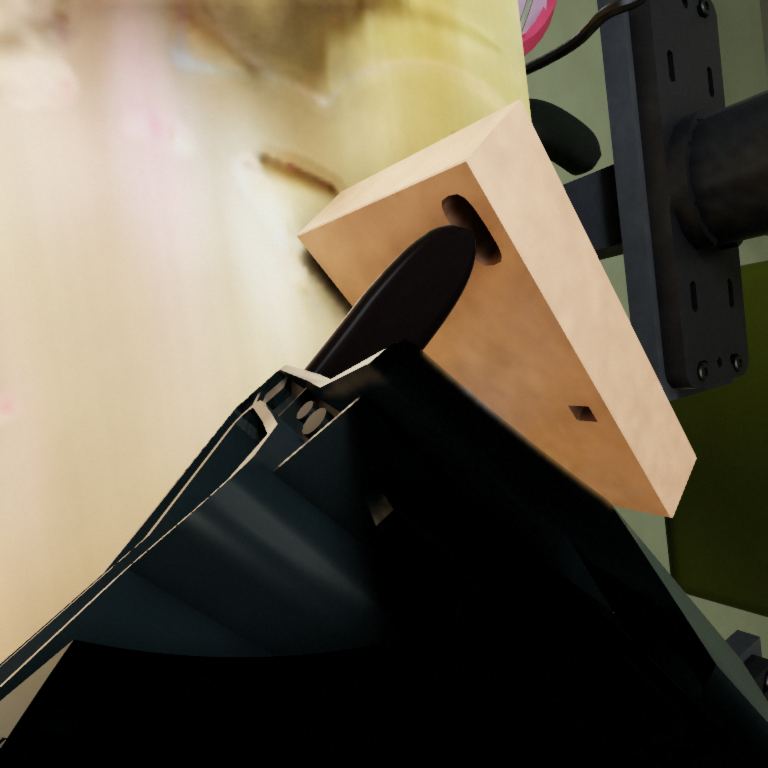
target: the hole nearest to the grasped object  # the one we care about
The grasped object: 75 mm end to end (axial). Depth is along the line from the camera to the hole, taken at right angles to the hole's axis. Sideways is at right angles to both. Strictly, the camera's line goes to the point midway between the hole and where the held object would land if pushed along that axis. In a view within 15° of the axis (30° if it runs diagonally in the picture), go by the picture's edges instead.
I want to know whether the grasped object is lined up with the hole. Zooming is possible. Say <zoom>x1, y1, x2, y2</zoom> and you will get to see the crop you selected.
<zoom>310, 120, 640, 450</zoom>
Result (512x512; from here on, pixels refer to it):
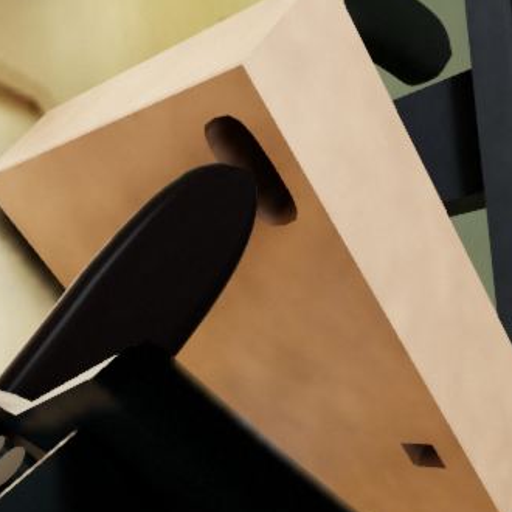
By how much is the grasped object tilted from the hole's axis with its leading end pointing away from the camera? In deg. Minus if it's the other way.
-9
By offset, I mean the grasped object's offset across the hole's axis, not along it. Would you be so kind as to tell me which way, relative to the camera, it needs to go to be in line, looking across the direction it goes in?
Away from the camera
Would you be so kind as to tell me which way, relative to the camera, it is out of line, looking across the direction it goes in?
Toward the camera
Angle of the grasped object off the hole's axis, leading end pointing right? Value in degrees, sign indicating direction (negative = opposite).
1
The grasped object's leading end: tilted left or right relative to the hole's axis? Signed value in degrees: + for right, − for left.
1
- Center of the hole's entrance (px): (251,173)
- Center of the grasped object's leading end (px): (241,176)
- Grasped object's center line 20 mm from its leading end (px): (148,287)
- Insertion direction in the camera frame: [0.56, -0.72, 0.41]
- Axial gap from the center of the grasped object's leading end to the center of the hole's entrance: 6.5 mm
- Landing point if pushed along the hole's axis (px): (265,146)
